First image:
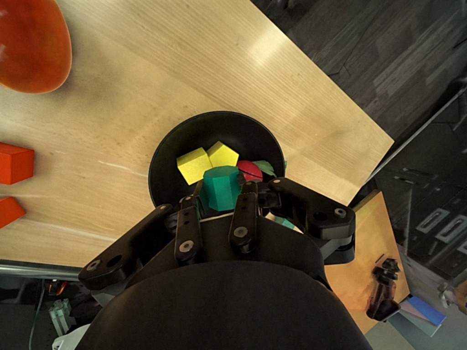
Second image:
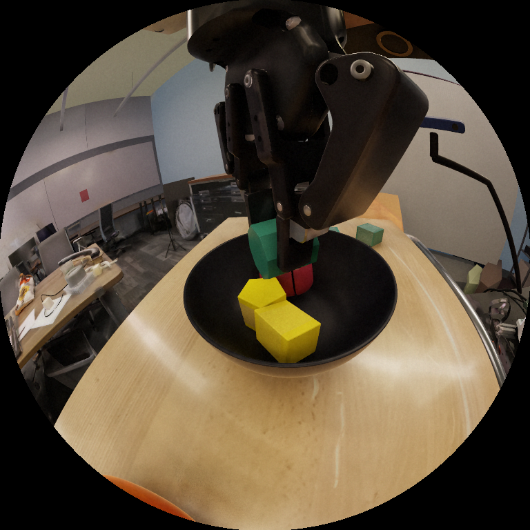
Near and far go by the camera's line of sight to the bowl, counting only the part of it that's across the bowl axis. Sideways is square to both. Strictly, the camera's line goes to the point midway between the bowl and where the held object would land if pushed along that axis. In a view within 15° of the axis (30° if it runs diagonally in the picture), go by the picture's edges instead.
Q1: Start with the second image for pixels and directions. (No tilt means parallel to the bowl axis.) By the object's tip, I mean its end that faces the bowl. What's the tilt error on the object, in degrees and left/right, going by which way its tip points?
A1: 2.6° left
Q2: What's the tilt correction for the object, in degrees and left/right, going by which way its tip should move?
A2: 2.6° right
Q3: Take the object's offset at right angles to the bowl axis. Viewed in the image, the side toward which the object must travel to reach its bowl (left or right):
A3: Right
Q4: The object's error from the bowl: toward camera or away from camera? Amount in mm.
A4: Toward camera, 3.8 mm.
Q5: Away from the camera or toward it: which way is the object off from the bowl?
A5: toward
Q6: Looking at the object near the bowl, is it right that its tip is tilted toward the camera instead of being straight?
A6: No
